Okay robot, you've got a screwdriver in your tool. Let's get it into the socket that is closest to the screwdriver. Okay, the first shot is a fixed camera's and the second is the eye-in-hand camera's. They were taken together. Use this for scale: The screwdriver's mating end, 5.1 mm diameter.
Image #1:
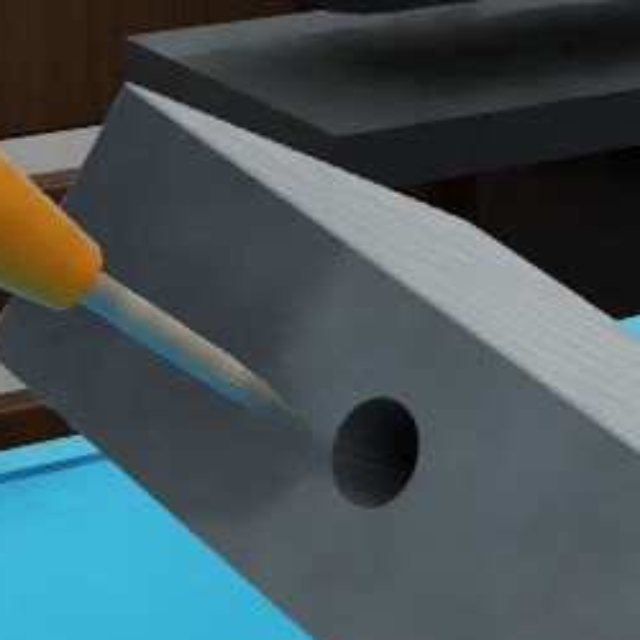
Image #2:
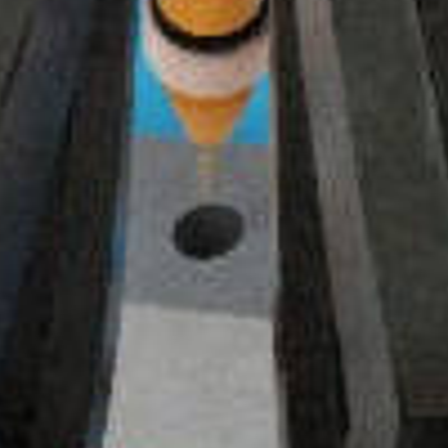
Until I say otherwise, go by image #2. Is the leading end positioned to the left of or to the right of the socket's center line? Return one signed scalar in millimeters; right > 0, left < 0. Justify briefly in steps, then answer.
Leading end at (209, 198), socket at (208, 231)
Gap along the axis ≈ 6.8 mm
Pushed straight in, it lands at (223, 234)
Its miss has a component of 13.4 px right
Scale that way ≈ 10.02 px/mm
Offset = 13.4 / 10.02 = 1.3 mm
Final answer: 1.3

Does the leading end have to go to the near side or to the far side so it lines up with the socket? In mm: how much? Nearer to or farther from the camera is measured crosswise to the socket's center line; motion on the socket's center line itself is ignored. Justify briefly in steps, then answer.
Image #2: leading end at (209, 198), socket at (208, 231)
Image #1: leading end at (291, 417), socket at (374, 452)
Let g be the gap along the axis, d the offset away from image #2's camera, and s the offset to the right in image #2
s ≈ 1.3 mm
In image #2 it looks 3.2 mm out along the axis: 0.6 g + 0.8 d - 0.01 s = 3.2
In image #1 it looks 5.7 mm out along the axis: 0.66 g - 0.2 d + 0.73 s = 5.7
Solving: g = 6.9 mm, d = -1.1 mm
Final answer: far side, 1.1 mm

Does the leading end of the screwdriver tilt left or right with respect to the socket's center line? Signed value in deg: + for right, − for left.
-8

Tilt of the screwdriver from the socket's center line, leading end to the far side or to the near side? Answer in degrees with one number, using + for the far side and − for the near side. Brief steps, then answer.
Leading end at (209, 198)
30 mm back along its center line: (209, 67)
If it were straight, that would be at (133, 6)
The difference has a component of 70.4 px to the near side
At about 8.09 px/mm, that's 70.4 / 8.09 = 8.7 mm
Its back end leans asin(8.7 / 30) = 17° that way, so its leading end points to the far side
Final answer: 17

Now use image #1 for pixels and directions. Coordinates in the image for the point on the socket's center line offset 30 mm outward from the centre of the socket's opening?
(35, 356)

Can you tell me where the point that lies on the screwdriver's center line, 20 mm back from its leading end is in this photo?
(53, 262)

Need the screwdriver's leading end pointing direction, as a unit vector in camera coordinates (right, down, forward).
[0.65, 0.49, 0.58]

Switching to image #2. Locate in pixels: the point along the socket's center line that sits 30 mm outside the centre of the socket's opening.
(134, 51)

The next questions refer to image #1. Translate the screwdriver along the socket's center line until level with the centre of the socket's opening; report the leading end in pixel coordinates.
(360, 437)

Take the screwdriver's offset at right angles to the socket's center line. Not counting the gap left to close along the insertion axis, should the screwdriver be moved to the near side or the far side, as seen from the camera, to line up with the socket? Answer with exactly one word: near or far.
near

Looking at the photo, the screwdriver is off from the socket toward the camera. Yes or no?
No

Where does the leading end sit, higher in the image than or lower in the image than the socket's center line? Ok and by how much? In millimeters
higher, 0.7 mm

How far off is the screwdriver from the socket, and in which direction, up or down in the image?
0.7 mm up

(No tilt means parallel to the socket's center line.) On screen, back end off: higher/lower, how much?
Higher, 14°
